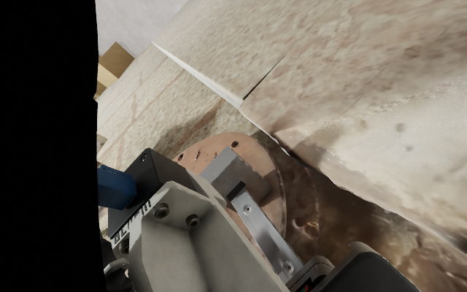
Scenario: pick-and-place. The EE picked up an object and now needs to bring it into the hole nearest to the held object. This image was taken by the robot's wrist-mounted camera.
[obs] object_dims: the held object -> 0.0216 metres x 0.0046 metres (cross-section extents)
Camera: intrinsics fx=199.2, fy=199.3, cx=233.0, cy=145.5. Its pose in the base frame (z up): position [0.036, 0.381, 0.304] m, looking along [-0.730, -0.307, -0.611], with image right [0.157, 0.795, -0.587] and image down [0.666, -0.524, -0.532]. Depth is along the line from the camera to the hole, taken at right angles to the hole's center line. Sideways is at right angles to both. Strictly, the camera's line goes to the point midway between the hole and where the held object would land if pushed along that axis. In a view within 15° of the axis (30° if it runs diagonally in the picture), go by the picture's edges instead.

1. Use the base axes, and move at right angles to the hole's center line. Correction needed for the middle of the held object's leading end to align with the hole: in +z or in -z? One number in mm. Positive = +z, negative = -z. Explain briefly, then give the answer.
Move right ≈ -0.4 mm, along [-0.32, 0.91, -0.26]
Move away from the camera ≈ -4.5 mm, along [0.09, -0.25, -0.96]
z: -0.4 × -0.26 + -4.5 × -0.96 = 4.4 mm
Answer: 4.4
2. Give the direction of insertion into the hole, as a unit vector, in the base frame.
[-0.94, -0.34, 0.00]
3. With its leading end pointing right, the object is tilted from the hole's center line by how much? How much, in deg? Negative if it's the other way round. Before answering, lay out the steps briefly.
Leading end at (238, 195)
50 mm back along its center line: (264, 232)
If it were straight, that would be at (262, 231)
The difference has a component of 1.1 px right
At about 1.12 px/mm, that's 1.1 / 1.12 = 1.0 mm
Its rear end leans asin(1.0 / 50) = 1° that way, so its leading end points left
Answer: -1
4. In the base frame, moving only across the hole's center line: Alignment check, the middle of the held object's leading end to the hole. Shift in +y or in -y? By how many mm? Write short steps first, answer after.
Move right ≈ -0.4 mm, along [-0.32, 0.91, -0.26]
Move away from the camera ≈ -4.5 mm, along [0.09, -0.25, -0.96]
y: -0.4 × 0.91 + -4.5 × -0.25 = 0.8 mm
Answer: 0.8 mm +y
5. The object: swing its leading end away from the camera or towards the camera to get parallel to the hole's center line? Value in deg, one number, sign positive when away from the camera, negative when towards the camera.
3
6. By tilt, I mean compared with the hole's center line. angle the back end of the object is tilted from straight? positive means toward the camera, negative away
-3°
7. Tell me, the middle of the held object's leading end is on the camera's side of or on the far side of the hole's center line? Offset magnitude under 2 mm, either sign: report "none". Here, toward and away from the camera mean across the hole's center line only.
Far side
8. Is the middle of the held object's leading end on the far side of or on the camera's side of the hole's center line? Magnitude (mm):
4.5 mm to the far side
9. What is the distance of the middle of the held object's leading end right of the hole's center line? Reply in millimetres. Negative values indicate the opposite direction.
0.4
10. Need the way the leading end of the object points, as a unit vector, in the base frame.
[-0.94, -0.34, 0.06]
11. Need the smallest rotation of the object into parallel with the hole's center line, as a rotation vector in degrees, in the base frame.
[1, -3, 0]
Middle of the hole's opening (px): (235, 191)
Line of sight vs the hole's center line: 48°
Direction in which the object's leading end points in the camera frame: [-0.45, -0.48, 0.75]
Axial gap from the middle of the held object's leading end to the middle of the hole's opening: 3.0 mm
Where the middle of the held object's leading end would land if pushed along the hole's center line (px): (237, 193)
